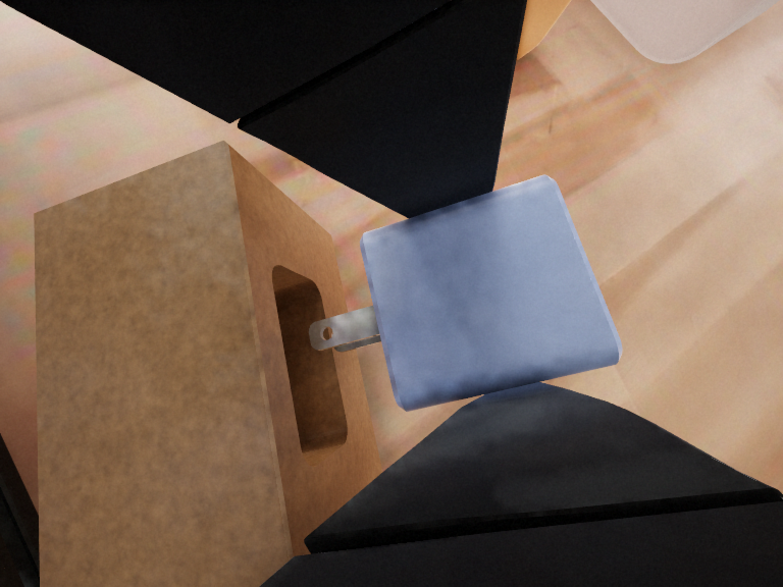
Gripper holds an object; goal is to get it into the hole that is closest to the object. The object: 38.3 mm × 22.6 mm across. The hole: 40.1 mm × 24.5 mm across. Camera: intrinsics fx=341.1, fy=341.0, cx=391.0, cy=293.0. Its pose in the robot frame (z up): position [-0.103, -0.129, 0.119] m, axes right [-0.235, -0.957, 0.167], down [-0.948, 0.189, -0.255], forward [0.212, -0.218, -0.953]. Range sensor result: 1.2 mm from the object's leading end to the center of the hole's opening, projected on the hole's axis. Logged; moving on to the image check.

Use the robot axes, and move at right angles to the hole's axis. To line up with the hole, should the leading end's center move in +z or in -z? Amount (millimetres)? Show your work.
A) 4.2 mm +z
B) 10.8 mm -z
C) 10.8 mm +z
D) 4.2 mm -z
Move down in the image ≈ 3.5 mm, along [-0.99, -0.04, -0.11]
Move away from the camera ≈ -5.0 mm, along [0.11, -0.37, -0.92]
z: 3.5 × -0.11 + -5.0 × -0.92 = 4.2 mm
Answer: A
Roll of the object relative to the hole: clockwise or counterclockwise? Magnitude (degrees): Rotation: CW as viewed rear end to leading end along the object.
Clockwise, 2 degrees
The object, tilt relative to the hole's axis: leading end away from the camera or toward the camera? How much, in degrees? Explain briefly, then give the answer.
Leading end at [323, 340]
50 mm back along its center line: [540, 280]
If it were straight, that would be at [539, 281]
The difference has a component of 0.8 px toward the camera
At about 1.28 px/mm, that's 0.8 / 1.28 = 0.6 mm
Its rear end leans asin(0.6 / 50) = 1° that way, so its leading end points away from the camera
Answer: Away, 1 degree
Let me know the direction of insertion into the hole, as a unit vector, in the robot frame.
[0.00, 0.93, -0.37]
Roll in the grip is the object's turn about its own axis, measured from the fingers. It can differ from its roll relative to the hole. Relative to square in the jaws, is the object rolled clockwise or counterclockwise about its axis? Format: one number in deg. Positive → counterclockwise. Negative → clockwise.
-1
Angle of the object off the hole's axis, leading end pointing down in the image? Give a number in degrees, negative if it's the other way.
0
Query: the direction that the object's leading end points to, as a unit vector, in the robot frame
[0.00, 0.92, -0.38]
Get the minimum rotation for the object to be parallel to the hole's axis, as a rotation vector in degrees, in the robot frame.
[1, 0, 0]
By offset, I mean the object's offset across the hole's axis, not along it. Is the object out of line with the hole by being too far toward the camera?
No
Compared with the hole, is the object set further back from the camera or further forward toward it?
Further back
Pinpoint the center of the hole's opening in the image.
[313, 358]
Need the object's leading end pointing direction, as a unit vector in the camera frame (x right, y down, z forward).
[-0.95, 0.27, 0.16]
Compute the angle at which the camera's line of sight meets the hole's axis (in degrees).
66 degrees
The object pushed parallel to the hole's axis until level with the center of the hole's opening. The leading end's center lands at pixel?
[318, 341]
